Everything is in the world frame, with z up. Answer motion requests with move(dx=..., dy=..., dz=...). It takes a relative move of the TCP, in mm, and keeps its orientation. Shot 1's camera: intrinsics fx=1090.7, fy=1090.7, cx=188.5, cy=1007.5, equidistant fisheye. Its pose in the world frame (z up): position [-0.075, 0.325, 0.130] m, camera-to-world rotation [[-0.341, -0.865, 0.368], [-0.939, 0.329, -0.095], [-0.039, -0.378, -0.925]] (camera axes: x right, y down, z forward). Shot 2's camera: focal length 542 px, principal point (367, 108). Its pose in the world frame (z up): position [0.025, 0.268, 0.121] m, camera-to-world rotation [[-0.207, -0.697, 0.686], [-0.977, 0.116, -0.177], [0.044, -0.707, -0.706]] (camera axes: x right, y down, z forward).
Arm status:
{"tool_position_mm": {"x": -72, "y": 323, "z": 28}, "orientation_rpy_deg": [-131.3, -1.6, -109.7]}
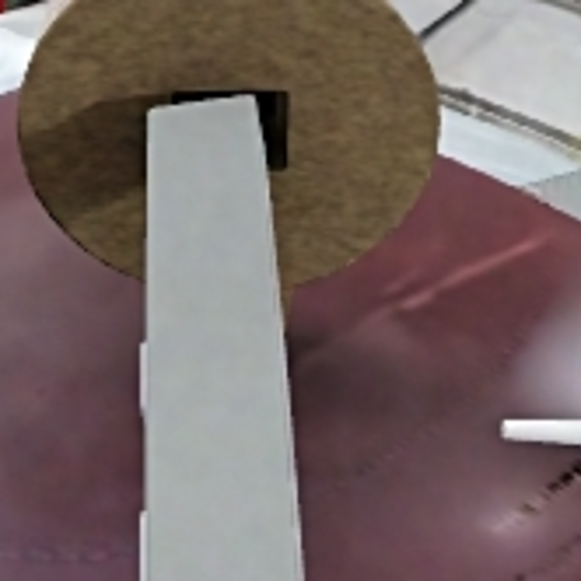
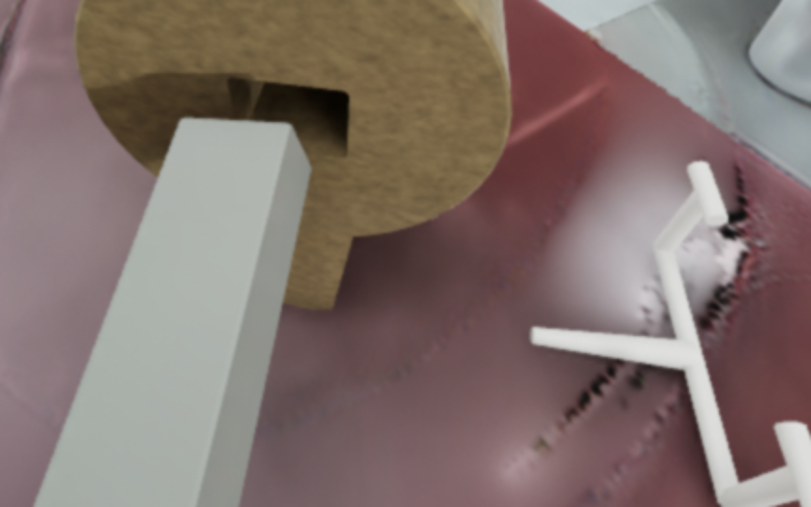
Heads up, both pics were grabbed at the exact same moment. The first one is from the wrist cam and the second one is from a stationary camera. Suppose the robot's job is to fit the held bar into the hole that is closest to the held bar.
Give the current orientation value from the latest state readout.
[-131.3, -1.6, -109.7]
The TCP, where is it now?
{"x": -72, "y": 323, "z": 28}
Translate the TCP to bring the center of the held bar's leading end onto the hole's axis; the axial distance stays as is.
move(dx=-1, dy=-3, dz=-3)
